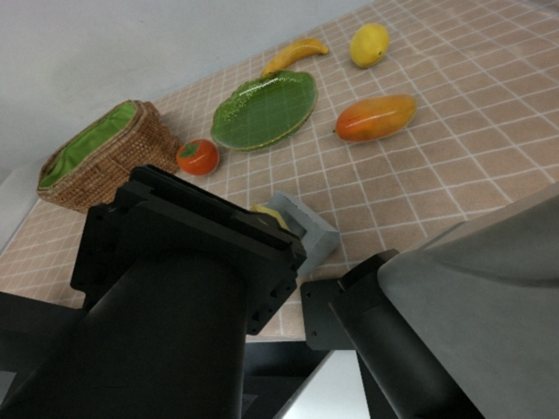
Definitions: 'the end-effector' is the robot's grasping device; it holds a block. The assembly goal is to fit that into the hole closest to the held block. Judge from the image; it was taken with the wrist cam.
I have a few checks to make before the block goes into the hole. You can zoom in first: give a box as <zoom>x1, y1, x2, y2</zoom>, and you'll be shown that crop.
<zoom>220, 170, 330, 280</zoom>
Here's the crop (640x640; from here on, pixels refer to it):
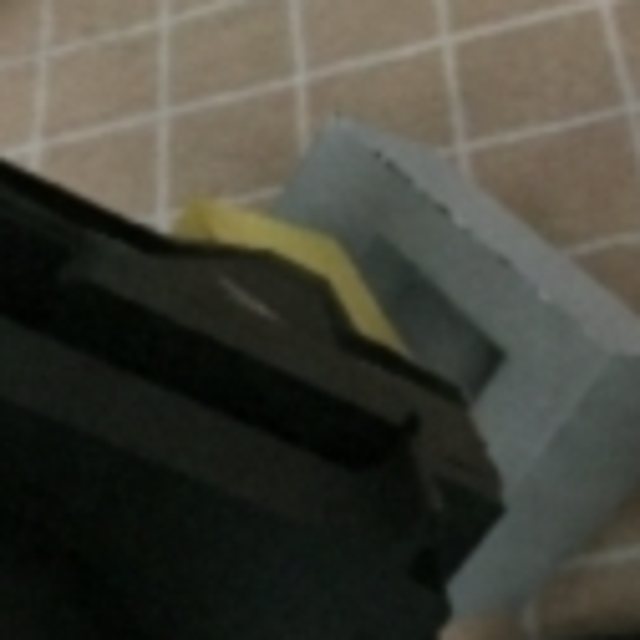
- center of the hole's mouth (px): (387, 368)
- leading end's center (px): (320, 361)
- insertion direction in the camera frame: [0.62, 0.14, 0.77]
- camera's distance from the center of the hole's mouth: 20.5 cm
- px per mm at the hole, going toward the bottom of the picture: 5.1
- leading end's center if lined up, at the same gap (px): (346, 366)
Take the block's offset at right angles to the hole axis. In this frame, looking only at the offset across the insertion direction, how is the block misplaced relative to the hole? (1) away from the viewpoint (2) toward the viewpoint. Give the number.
1
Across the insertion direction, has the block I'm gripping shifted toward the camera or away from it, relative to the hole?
It has shifted away from the camera.
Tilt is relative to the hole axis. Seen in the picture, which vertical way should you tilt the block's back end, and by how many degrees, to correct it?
Down, 9.7°
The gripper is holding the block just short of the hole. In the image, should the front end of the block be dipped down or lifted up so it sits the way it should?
up
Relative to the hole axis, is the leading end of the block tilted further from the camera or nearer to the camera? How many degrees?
11.2 degrees nearer
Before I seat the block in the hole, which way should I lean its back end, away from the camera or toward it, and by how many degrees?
Toward the camera, by 11.2 degrees.
